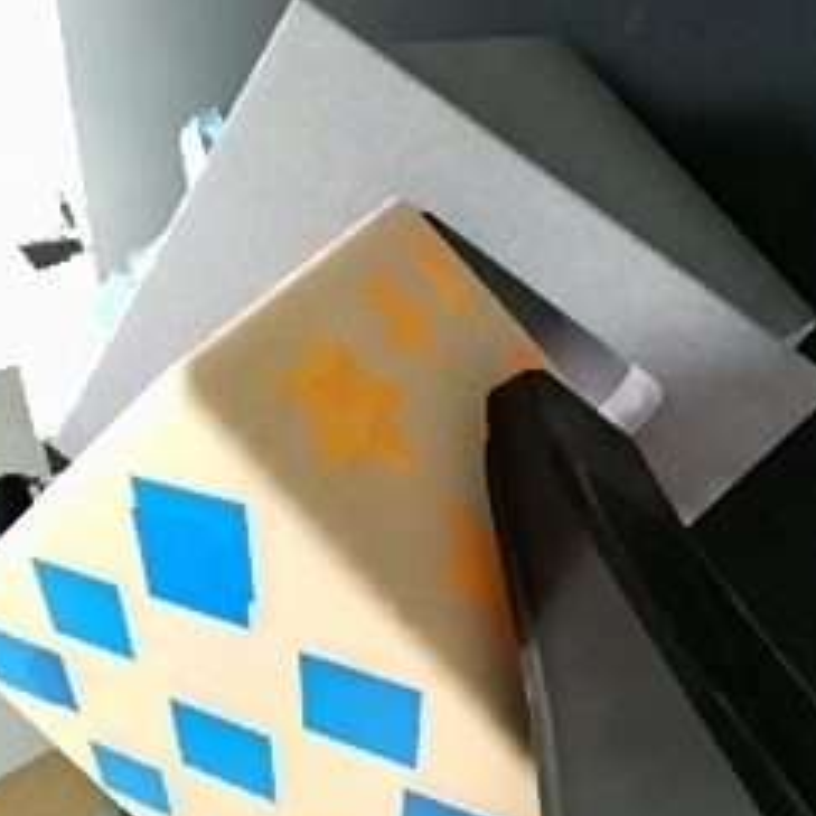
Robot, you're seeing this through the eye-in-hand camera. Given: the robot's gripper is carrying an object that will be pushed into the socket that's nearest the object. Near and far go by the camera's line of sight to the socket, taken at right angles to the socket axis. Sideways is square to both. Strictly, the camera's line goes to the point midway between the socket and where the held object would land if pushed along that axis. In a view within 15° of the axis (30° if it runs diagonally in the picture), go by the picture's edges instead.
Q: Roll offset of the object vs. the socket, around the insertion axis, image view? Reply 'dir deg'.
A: cw 13

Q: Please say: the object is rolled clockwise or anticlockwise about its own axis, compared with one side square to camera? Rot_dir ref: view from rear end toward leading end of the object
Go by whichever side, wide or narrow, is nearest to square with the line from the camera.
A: Clockwise

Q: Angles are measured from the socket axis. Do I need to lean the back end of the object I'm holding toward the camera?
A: Yes.
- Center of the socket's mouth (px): [434, 416]
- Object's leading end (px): [398, 436]
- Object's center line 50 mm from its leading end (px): [259, 690]
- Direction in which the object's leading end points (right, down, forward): [0.37, -0.46, 0.81]
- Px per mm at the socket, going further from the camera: 4.8
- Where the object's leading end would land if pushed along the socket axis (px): [416, 401]
